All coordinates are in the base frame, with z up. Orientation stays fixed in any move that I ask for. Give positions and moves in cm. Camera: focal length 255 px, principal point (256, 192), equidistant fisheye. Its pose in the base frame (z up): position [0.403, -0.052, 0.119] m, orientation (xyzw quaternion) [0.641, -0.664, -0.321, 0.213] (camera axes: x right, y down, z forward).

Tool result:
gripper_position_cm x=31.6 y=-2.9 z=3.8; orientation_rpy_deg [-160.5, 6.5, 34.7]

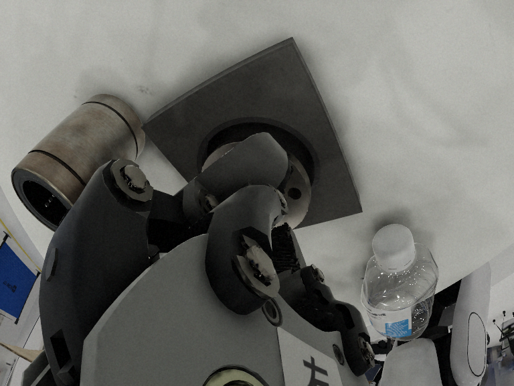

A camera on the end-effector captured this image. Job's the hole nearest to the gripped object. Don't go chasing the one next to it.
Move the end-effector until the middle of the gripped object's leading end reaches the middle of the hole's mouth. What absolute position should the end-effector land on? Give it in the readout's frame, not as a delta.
x=31.7 y=-2.8 z=2.7
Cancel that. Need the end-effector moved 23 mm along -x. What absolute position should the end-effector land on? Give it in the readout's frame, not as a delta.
x=29.3 y=-2.9 z=3.8
